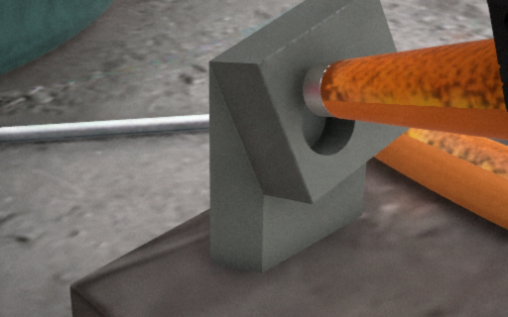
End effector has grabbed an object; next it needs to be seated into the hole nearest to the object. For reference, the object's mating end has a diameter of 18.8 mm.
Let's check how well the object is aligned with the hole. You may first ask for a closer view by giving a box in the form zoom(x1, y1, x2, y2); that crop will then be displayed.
zoom(190, 0, 490, 300)
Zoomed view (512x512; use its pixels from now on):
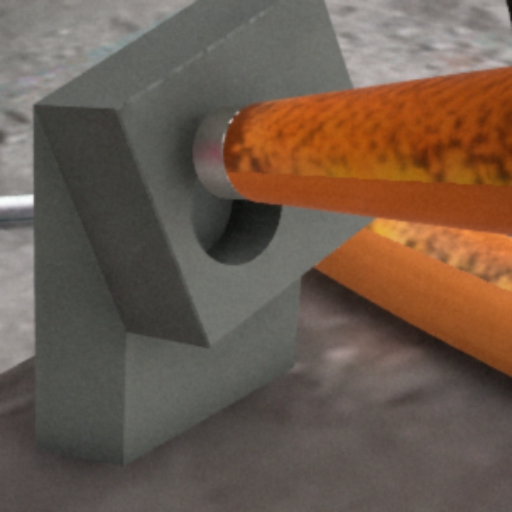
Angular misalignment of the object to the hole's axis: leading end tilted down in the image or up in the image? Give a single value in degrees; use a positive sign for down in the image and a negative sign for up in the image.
3
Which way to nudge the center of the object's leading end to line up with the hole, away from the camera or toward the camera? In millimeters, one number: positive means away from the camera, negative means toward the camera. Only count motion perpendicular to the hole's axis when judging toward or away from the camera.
9.3
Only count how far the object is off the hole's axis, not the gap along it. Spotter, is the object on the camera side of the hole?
Yes
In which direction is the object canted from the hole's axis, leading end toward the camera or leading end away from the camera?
Away
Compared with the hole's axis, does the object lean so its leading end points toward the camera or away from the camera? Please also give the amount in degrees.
Away, 4°
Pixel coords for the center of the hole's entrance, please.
(237, 204)
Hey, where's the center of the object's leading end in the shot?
(224, 152)
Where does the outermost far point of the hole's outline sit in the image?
(282, 207)
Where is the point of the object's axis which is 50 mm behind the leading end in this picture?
(409, 151)
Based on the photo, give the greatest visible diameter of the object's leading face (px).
91 px
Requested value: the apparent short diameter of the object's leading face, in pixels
72 px
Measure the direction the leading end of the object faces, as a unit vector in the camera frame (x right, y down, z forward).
[-0.56, -0.05, 0.83]
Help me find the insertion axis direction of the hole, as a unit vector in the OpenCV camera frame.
[-0.61, -0.10, 0.78]
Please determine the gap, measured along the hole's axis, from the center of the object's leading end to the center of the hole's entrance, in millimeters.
5.4 mm
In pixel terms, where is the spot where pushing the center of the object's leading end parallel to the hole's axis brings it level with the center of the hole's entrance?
(205, 151)
